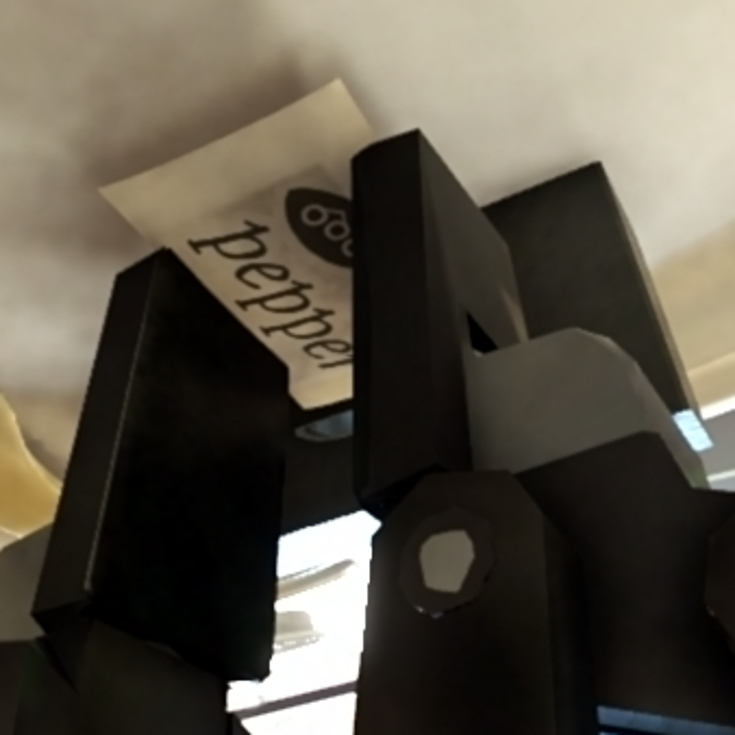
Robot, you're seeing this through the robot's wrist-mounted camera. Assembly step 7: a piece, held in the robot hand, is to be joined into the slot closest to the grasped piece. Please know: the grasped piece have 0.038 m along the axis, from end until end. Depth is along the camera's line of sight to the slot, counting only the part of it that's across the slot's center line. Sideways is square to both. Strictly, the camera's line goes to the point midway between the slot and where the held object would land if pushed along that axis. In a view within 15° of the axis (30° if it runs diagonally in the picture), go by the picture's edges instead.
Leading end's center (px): (401, 378)
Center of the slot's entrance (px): (398, 406)
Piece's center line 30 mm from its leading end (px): (259, 201)
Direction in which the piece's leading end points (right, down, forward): [0.44, 0.64, 0.63]
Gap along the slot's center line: 8.1 mm
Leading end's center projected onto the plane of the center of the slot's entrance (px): (426, 391)

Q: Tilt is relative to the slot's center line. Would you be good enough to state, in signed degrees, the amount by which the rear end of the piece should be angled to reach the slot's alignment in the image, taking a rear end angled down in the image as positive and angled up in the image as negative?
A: +17°

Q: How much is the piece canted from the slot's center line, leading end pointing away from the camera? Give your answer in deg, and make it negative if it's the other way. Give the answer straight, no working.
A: -17

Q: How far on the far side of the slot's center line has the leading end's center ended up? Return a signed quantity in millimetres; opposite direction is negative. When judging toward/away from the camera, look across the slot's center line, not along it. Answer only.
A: -2.6

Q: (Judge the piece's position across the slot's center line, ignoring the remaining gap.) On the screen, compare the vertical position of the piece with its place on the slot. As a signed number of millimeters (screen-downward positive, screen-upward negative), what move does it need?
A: +3.2 mm

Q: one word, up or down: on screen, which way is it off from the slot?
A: up
